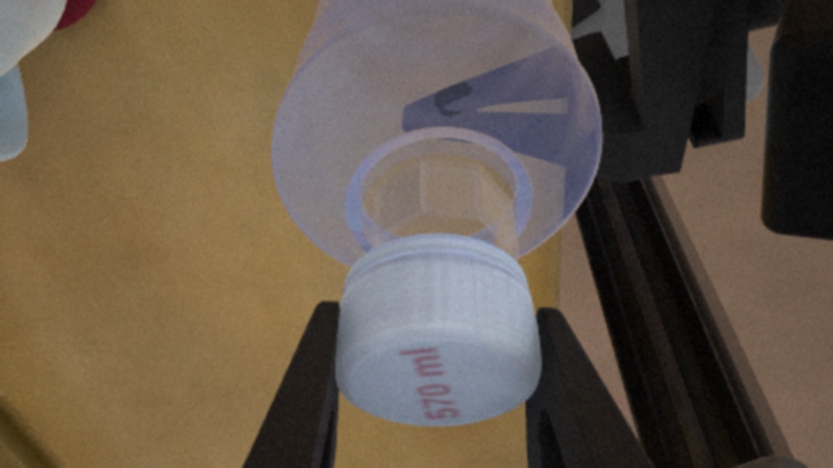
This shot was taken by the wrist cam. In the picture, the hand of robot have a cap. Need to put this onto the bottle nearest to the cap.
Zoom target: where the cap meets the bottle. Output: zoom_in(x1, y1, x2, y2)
zoom_in(310, 198, 580, 468)
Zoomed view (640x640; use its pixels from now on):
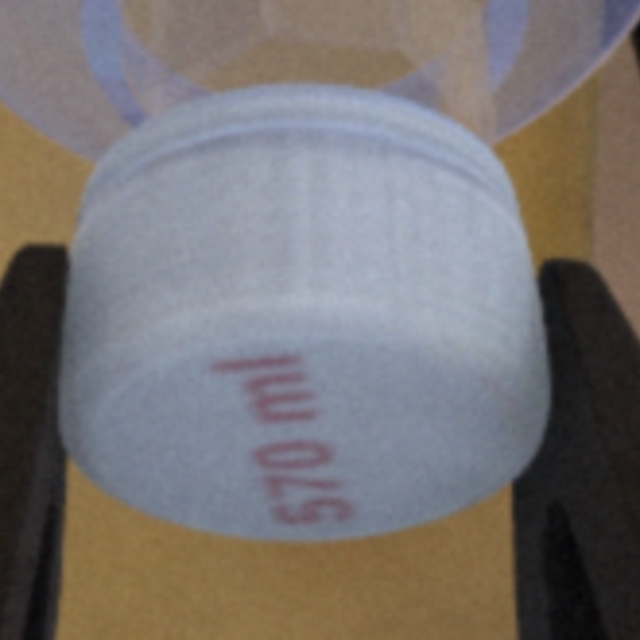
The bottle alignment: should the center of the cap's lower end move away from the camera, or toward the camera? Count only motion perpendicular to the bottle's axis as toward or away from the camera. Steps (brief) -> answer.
Leading end at [297, 219], bottle at [312, 164]
Gap along the axis ≈ 3.6 mm
Pushed straight on, it lands at [296, 185]
Its miss has a component of 20.4 px away from the camera
Scale that way ≈ 9.53 px/mm
Offset = 20.4 / 9.53 = 2.1 mm
So: toward
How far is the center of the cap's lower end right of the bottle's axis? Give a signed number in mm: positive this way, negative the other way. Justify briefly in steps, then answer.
Leading end at [297, 219], bottle at [312, 164]
Gap along the axis ≈ 3.6 mm
Pushed straight on, it lands at [296, 185]
Its miss has a component of 15.8 px left
Scale that way ≈ 13.35 px/mm
Offset = 15.8 / 13.35 = 1.2 mm
So: -1.2
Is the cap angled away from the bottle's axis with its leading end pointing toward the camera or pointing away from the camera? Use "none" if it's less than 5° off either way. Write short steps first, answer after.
If it were straight, the cap would be seen about 46° from end-on
It's seen about 54° from end-on
Its rear end leans 54 - 46 = 8° away from the camera, so its leading end points toward the camera
So: toward
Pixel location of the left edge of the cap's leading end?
[81, 224]
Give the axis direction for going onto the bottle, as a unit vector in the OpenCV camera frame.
[0.00, -0.65, 0.76]
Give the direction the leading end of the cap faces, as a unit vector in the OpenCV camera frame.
[0.00, -0.76, 0.65]
